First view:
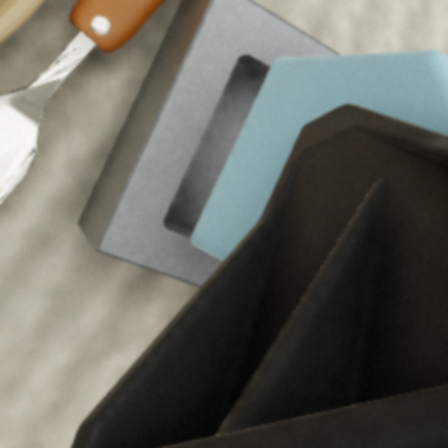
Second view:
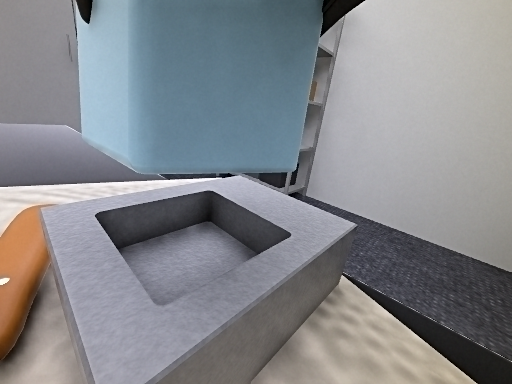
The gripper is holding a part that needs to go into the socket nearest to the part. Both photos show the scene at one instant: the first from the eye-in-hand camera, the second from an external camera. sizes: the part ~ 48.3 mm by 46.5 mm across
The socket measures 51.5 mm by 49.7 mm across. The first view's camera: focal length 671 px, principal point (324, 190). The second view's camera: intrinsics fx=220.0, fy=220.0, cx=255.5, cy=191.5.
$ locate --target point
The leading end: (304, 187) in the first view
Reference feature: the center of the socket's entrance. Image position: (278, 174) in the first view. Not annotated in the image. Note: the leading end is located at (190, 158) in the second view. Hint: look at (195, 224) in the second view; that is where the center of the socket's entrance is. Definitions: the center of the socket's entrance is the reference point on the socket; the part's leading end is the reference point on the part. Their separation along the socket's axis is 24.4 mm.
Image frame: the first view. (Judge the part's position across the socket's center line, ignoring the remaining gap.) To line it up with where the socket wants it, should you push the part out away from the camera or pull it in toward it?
Push out
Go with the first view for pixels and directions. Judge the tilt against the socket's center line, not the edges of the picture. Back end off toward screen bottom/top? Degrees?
Toward screen top, 4°
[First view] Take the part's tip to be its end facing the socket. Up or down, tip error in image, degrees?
Down 4°
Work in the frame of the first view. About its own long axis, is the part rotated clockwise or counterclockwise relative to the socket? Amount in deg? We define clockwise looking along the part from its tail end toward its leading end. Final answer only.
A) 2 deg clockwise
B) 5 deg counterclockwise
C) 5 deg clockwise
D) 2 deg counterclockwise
A
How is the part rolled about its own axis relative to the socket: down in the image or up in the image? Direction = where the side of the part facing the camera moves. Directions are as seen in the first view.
up
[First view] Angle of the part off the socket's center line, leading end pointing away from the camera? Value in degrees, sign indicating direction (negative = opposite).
-6
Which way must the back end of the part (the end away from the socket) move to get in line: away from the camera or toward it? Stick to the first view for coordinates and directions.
Toward it
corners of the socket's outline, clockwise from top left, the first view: (241, 50), (381, 129), (310, 284), (160, 226)
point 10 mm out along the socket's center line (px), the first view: (292, 180)
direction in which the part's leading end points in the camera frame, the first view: [-0.56, -0.14, 0.82]
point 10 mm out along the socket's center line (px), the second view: (196, 198)
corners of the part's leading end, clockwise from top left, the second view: (81, 143), (210, 151), (297, 173), (134, 176)
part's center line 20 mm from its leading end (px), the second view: (195, 88)
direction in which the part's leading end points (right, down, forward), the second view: [-0.14, 0.96, 0.23]
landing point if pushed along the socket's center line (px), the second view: (188, 227)
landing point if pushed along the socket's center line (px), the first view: (267, 172)
